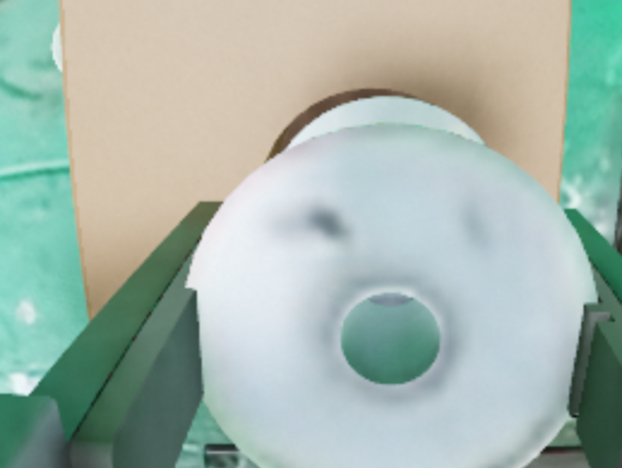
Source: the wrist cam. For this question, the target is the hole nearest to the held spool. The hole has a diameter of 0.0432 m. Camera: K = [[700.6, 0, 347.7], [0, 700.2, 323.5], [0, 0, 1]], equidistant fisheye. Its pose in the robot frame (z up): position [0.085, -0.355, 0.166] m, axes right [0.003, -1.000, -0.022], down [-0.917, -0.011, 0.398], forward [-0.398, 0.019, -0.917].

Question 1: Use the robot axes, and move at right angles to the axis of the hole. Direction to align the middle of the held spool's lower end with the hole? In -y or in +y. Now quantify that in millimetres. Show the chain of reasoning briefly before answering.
Move right ≈ -2.4 mm, along [0.00, -1.00, 0.00]
Move down in the image ≈ 0.2 mm, along [-1.00, 0.00, 0.00]
y: -2.4 × -1.0 + 0.2 × 0.0 = 2.4 mm
So: +y, 2.4 mm
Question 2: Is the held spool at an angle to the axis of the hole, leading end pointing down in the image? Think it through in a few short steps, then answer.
Leading end at x=387, y=218
50 mm back along its center line: x=395, y=313
If it were straight, that would be at x=402, y=342
The difference has a component of 28.3 px up in the image
At about 8.86 px/mm, that's 28.3 / 8.86 = 3.2 mm
Its rear end leans asin(3.2 / 50) = 4° that way, so its leading end points down in the image
So: Yes
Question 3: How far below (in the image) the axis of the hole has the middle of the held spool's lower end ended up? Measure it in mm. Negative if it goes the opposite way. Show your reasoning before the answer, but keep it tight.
Leading end at x=387, y=218, hole at x=373, y=202
Gap along the axis ≈ 12.4 mm
Pushed straight in, it lands at x=385, y=202
Its miss has a component of 1.0 px up in the image
Scale that way ≈ 5.15 px/mm
Offset = 1.0 / 5.15 = 0.2 mm
So: -0.2
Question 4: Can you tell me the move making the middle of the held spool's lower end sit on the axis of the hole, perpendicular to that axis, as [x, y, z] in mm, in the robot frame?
[-0.2, 2.4, 0.0]
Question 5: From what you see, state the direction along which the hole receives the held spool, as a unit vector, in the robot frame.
[0.00, 0.00, -1.00]
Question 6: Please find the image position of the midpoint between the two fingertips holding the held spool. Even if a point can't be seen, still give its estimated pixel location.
x=387, y=247
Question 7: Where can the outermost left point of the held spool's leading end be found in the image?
x=266, y=218
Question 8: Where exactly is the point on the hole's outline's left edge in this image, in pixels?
x=258, y=202
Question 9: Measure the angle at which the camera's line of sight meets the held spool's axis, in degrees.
11°
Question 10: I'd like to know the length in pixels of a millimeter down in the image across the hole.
5.1
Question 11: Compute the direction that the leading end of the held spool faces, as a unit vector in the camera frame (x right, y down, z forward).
[0.04, -0.34, 0.94]
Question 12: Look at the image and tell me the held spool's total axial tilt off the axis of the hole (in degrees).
4°
